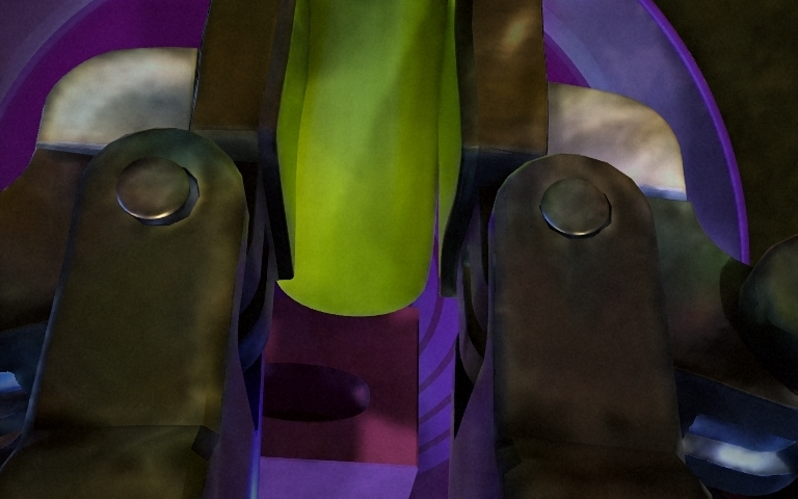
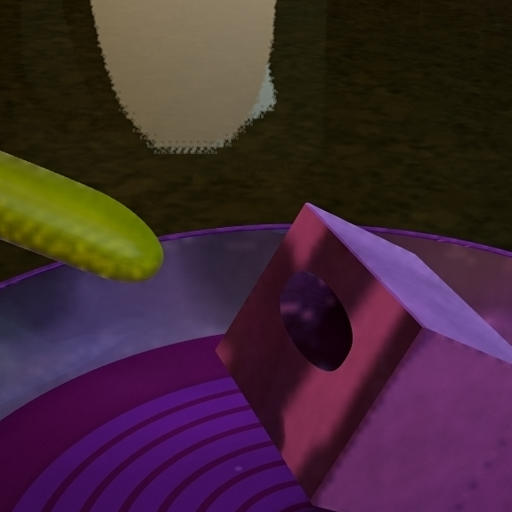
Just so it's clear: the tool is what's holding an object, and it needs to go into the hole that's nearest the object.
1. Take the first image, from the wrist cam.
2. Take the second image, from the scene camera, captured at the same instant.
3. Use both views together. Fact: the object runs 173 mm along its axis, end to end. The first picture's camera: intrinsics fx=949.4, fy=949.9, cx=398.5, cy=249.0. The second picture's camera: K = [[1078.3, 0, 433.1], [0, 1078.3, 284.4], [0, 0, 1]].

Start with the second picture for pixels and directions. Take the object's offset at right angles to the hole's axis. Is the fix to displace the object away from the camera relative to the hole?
No
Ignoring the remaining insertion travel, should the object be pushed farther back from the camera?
No.
